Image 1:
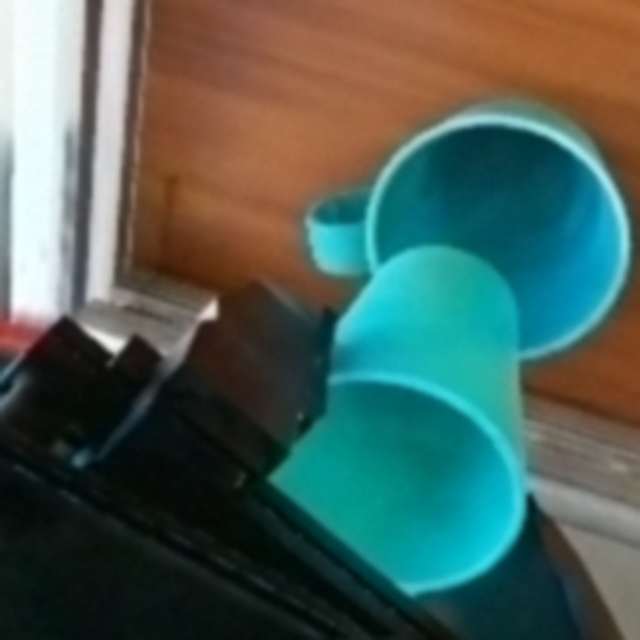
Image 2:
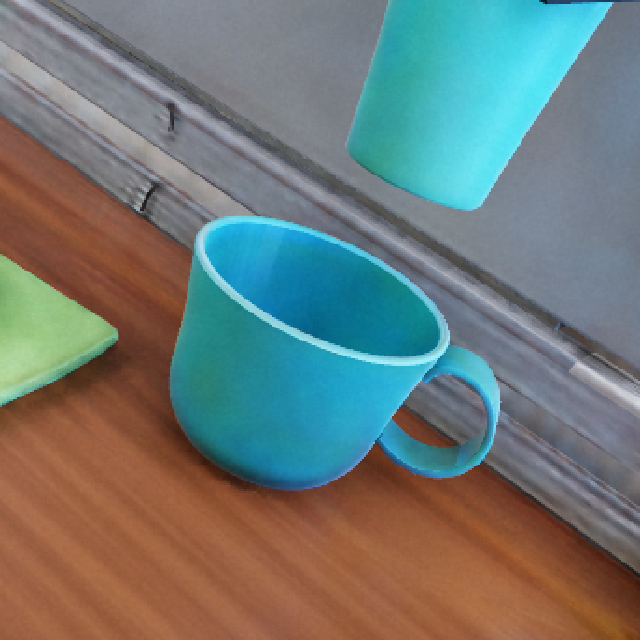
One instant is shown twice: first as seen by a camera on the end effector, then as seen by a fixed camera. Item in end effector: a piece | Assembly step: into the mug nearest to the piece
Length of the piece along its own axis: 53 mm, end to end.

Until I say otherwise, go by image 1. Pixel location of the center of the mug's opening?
(493, 247)
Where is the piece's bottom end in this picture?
(441, 312)
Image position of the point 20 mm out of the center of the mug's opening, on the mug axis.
(481, 286)
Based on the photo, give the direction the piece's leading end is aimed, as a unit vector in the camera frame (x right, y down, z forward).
[0.19, -0.49, 0.85]
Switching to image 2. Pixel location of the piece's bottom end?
(411, 177)
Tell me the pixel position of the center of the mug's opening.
(325, 282)
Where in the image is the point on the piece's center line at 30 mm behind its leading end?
(478, 33)
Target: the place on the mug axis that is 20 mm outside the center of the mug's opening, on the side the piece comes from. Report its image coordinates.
(363, 199)
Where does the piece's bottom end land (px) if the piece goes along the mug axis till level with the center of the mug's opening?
(356, 294)
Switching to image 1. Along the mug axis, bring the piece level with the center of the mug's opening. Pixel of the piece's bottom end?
(463, 256)
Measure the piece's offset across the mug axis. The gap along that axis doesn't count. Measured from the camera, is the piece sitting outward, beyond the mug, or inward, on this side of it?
Outward
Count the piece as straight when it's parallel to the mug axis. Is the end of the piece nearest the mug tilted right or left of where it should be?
left
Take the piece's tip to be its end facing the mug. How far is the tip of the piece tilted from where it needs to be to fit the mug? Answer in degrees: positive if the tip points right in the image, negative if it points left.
-2°
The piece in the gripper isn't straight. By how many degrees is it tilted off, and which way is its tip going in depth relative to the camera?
3°, tip toward the camera
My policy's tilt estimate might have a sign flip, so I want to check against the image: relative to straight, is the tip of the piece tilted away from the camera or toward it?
The tip is tilted toward the camera.
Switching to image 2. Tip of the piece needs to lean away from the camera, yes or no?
Yes
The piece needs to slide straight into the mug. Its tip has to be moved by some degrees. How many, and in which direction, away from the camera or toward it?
3 degrees, away from the camera.
